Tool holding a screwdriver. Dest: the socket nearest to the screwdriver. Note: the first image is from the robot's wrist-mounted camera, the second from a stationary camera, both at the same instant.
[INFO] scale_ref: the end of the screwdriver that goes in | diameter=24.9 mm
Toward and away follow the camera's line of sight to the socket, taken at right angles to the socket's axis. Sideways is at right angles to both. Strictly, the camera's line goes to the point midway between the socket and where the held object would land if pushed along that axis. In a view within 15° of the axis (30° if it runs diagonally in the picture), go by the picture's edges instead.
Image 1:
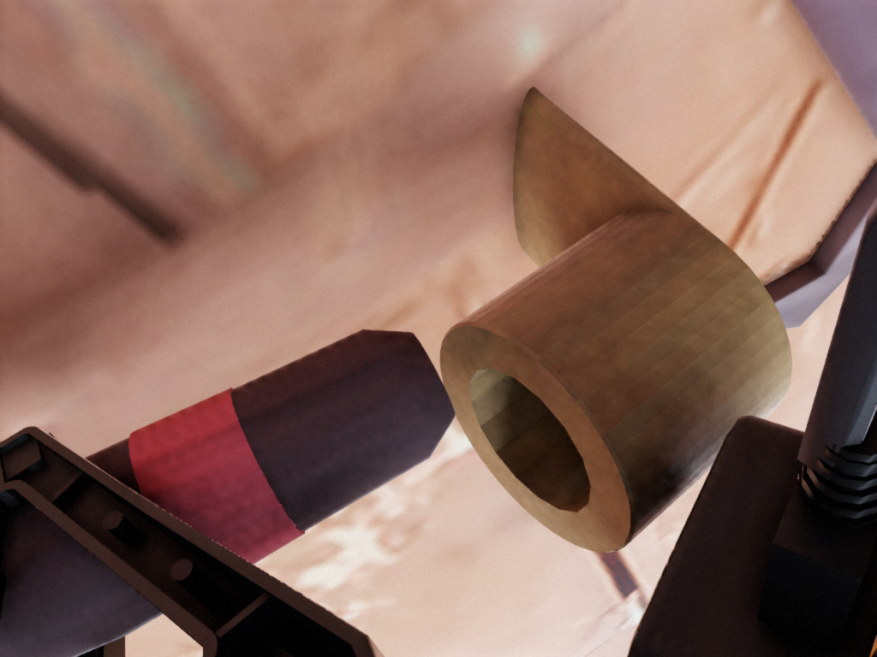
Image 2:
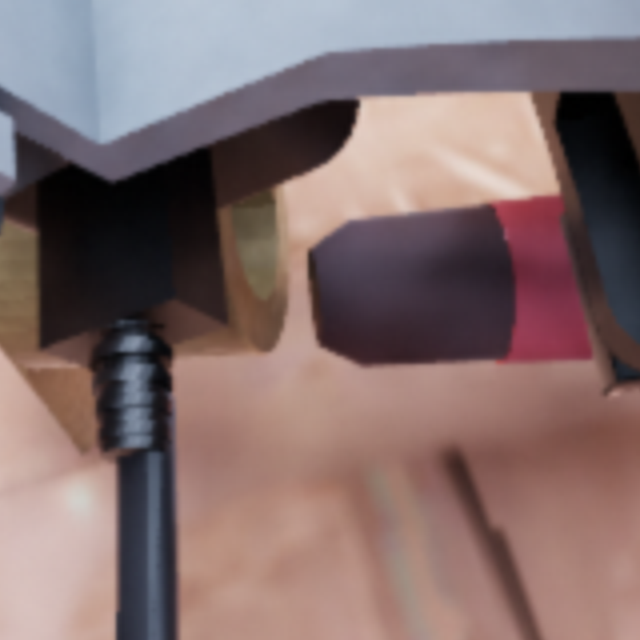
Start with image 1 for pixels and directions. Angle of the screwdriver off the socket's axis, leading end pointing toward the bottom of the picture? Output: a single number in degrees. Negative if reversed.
8
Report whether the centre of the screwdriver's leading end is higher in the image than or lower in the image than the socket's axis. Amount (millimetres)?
18.1 mm higher
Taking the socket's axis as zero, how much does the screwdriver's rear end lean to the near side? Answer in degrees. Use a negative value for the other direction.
-15
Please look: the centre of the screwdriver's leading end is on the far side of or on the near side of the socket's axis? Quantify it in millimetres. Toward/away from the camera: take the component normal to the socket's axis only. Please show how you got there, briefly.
Image 1: leading end at (432, 374), socket at (526, 441)
Image 2: leading end at (314, 297), socket at (255, 207)
Let g be the gap along the axis, d the offset away from image 1's camera, and s the offset downward in image 1
s ≈ -18.1 mm
In image 1 it looks 5.5 mm out along the axis: 0.91 g + 0.4 d + 0.03 s = 5.5
In image 2 it looks 15.3 mm across the axis (down is positive): -0.45 d - 0.89 s = 15.3
Solving: g = 5.9 mm, d = 1.8 mm
Answer: 1.8 mm to the far side
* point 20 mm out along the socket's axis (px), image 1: (434, 513)
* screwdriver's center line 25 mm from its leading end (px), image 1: (296, 445)
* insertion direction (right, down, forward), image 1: [0.76, -0.51, 0.40]
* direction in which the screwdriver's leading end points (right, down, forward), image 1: [0.88, -0.45, 0.13]
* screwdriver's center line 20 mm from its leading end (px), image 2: (433, 287)
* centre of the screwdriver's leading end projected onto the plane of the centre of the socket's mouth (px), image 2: (280, 299)
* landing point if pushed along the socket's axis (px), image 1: (458, 356)
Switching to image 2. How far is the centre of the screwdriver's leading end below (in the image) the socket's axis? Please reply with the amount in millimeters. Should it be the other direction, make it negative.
14.8
